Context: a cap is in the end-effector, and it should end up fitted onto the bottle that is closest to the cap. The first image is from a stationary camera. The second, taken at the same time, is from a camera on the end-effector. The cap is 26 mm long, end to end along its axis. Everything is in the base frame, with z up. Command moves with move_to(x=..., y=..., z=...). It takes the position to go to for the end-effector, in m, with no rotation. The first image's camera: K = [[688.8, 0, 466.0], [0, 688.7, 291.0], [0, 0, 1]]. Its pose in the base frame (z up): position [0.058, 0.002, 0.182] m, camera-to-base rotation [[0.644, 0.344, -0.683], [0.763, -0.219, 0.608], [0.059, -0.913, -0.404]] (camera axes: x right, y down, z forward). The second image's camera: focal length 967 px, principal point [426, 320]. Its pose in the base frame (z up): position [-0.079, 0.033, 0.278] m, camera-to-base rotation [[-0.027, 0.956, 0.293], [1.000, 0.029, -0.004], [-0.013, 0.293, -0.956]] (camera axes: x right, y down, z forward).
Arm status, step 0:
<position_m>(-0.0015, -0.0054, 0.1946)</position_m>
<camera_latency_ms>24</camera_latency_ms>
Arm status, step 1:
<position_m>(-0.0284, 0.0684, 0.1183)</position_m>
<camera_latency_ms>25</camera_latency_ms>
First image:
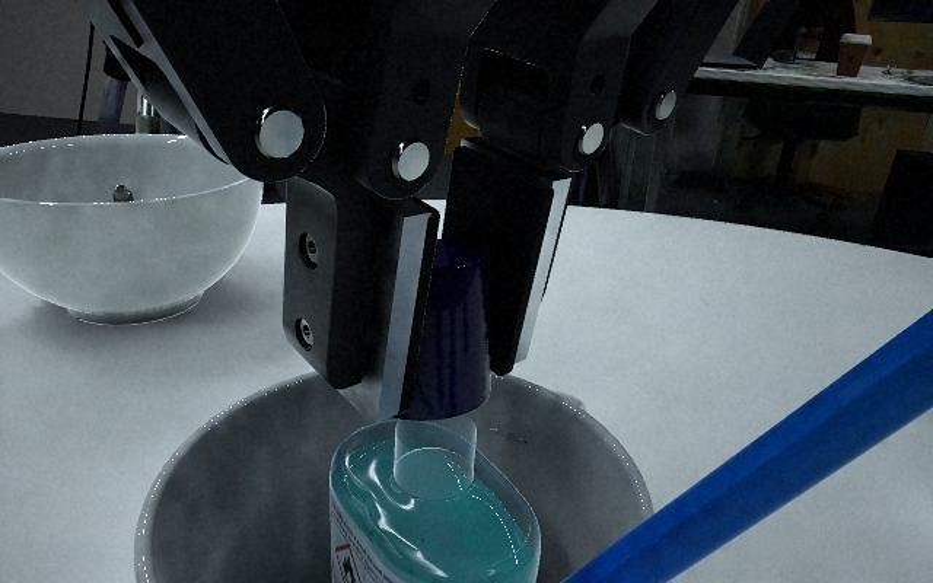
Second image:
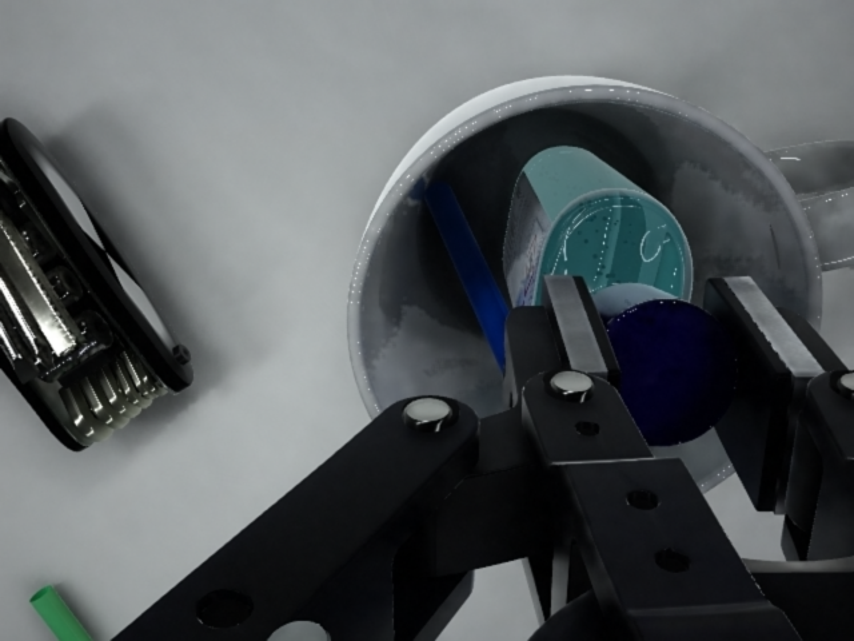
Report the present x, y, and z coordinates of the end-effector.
(-0.0284, 0.0684, 0.1183)
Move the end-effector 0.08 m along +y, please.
move_to(x=-0.0284, y=0.1484, z=0.1183)
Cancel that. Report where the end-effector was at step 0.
(-0.0015, -0.0054, 0.1946)
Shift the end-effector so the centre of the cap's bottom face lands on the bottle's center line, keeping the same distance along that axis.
move_to(x=-0.0266, y=0.0693, z=0.1183)
